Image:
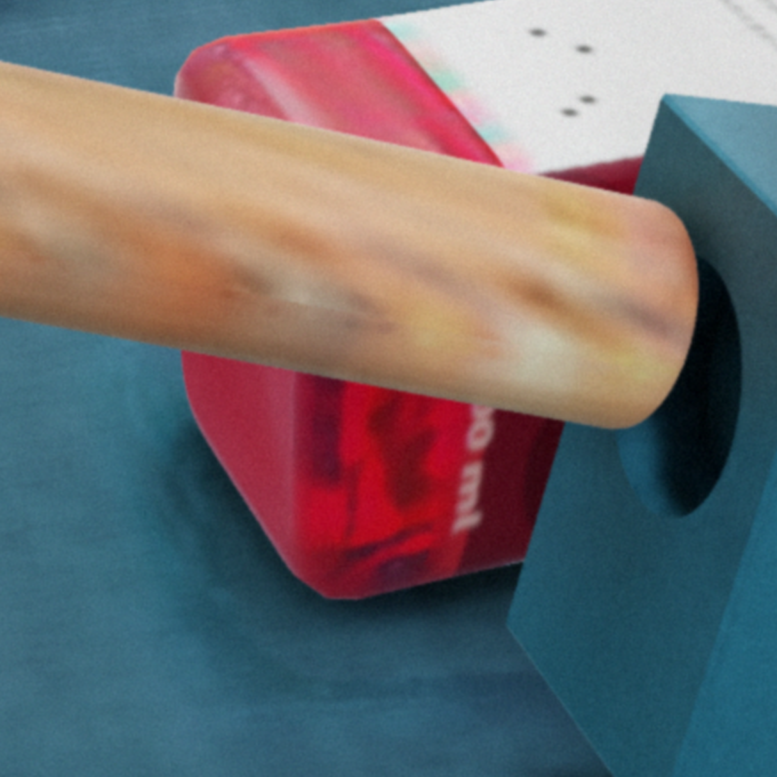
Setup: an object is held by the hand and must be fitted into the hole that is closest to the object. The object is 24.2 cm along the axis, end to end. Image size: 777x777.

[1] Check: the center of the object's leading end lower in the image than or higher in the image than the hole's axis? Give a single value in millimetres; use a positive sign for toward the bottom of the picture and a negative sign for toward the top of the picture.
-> -7

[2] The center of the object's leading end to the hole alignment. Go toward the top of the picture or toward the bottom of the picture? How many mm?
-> 7 mm down

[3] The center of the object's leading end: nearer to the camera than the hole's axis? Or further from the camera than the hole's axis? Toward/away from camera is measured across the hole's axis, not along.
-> further

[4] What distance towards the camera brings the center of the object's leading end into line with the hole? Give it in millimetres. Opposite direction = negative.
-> 5

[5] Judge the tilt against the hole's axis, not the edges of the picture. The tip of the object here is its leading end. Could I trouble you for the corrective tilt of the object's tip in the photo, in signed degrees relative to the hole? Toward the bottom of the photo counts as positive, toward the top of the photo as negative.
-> -6°

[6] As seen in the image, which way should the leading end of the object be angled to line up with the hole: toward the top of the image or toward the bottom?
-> top

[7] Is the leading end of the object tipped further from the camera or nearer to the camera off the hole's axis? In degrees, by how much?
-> 3° further
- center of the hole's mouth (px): (675, 386)
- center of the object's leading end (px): (640, 317)
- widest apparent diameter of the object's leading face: 230 px
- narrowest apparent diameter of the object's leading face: 118 px
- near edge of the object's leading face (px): (701, 322)
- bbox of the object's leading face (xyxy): [579, 203, 704, 430]
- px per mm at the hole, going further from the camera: 4.3
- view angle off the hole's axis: 62°
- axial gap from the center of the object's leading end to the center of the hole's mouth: 2 mm
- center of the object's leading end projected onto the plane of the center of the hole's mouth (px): (657, 319)
